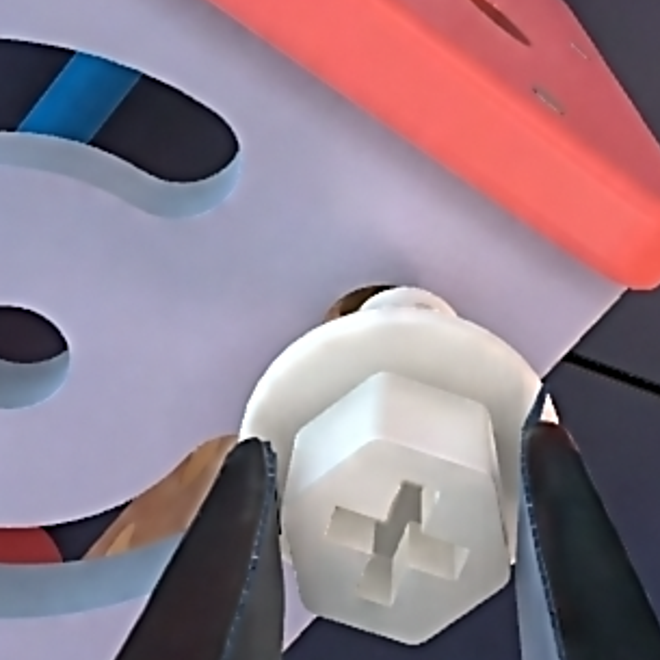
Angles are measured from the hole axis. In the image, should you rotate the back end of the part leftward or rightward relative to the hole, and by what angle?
Rightward, 6°

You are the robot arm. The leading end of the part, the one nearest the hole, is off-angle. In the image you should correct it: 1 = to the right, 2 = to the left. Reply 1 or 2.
2

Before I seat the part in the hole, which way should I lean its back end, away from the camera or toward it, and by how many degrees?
Away from the camera, by 7 degrees.

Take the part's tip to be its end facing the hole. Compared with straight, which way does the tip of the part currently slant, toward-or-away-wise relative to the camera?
Away from the camera

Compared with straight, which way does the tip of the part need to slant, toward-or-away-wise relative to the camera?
Toward the camera

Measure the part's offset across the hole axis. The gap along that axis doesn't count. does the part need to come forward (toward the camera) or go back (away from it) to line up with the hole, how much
back, 3.6 mm

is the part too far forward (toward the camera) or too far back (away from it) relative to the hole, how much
too far forward, 3.6 mm

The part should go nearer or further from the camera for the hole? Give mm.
Further, 3.6 mm.

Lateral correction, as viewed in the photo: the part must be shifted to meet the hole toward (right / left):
Left
